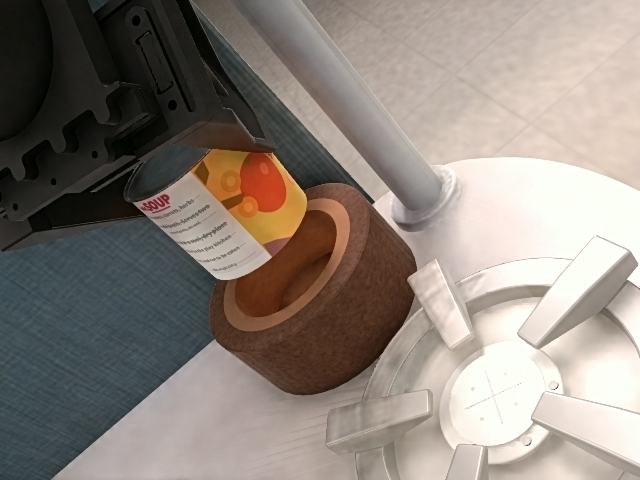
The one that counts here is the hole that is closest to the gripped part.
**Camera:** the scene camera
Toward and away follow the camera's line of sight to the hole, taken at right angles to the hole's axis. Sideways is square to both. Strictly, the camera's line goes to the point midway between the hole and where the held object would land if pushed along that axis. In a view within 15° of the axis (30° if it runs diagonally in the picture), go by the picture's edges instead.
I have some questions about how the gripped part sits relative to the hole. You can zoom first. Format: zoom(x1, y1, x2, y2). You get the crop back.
zoom(120, 60, 440, 380)
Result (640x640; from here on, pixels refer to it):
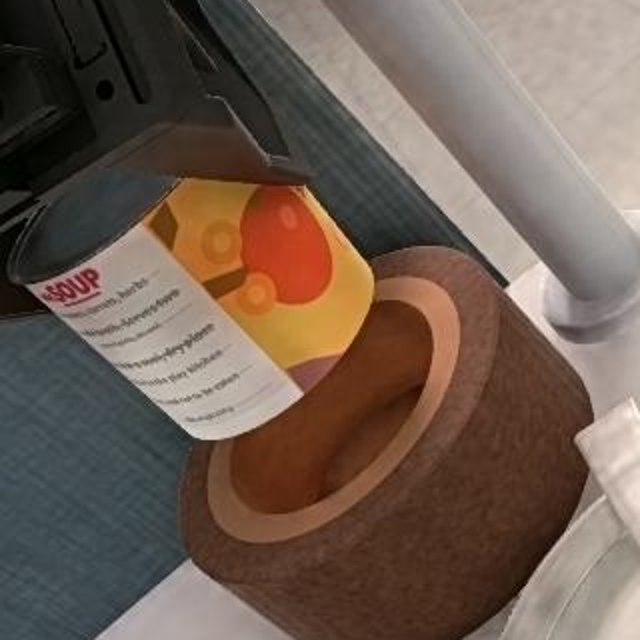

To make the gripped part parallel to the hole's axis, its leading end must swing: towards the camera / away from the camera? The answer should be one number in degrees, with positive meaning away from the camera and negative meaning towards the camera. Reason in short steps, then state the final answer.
If it were straight, the gripped part would be seen about 62° from end-on
It's seen about 64° from end-on
Its tail end leans 64 - 62 = 2° away from the camera, so its leading end points towards the camera
=> 2

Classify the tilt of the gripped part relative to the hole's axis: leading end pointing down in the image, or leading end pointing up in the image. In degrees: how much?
4 degrees down

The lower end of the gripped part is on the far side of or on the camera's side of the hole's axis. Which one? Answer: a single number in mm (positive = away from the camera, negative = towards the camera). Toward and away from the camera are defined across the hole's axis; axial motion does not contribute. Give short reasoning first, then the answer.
Leading end at (274, 344), hole at (327, 402)
Gap along the axis ≈ 23.7 mm
Pushed straight in, it lands at (336, 401)
Its miss has a component of 5.4 px towards the camera
Scale that way ≈ 2.07 px/mm
Offset = 5.4 / 2.07 = 2.6 mm
=> -2.6
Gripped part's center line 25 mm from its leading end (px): (207, 272)
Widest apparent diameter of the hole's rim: 262 px
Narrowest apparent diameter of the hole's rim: 136 px
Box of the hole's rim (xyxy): [229, 300, 432, 514]
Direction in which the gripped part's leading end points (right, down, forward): [0.57, 0.65, 0.50]
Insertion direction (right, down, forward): [0.60, 0.59, 0.53]
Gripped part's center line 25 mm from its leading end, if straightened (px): (203, 278)
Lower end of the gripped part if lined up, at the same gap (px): (265, 346)
